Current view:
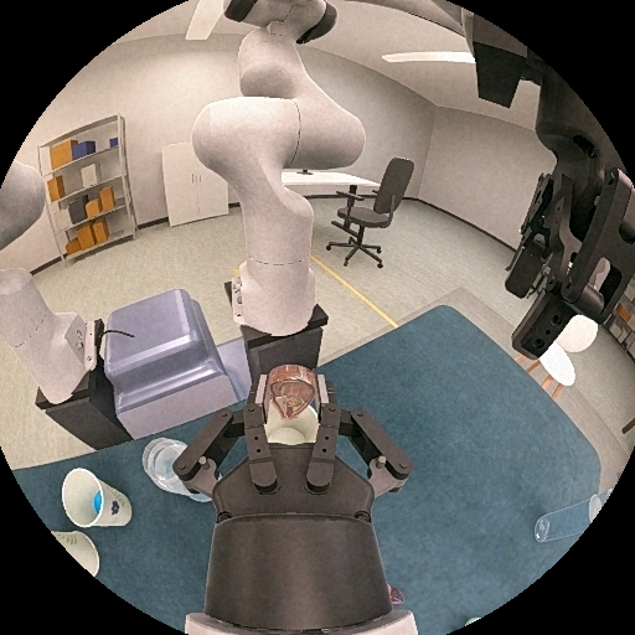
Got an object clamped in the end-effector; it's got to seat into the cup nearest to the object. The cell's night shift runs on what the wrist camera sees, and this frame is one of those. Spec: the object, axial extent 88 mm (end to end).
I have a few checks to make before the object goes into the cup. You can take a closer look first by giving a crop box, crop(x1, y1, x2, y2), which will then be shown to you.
crop(240, 370, 370, 500)
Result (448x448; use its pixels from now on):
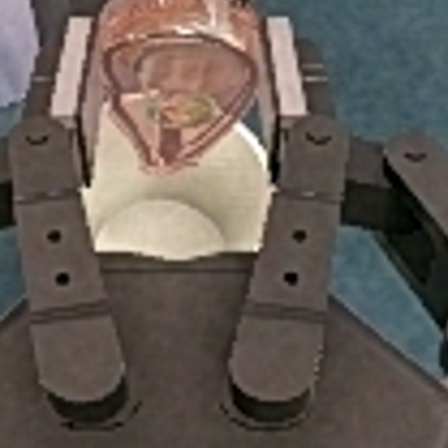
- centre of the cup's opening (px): [157, 193]
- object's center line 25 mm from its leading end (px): [162, 126]
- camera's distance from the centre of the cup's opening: 27.1 cm
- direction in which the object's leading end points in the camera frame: [-0.16, 0.73, 0.66]
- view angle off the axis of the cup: 22°
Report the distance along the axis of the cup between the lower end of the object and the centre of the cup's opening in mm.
Hard to tell from this far: probably 0 to 23 mm. A closer look would help.
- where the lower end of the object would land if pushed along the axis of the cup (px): [158, 178]
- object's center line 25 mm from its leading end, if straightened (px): [157, 125]
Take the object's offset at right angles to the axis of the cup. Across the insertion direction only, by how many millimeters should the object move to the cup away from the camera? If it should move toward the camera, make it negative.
-5.4 mm
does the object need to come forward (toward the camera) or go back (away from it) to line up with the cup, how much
forward, 5.4 mm
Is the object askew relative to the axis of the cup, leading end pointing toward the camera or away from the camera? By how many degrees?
away, 1°
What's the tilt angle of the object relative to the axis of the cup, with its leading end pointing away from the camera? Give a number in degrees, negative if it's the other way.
1
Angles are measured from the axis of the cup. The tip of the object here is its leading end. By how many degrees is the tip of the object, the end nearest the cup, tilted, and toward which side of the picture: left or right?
3° to the left
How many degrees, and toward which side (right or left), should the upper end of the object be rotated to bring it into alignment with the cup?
3° to the left
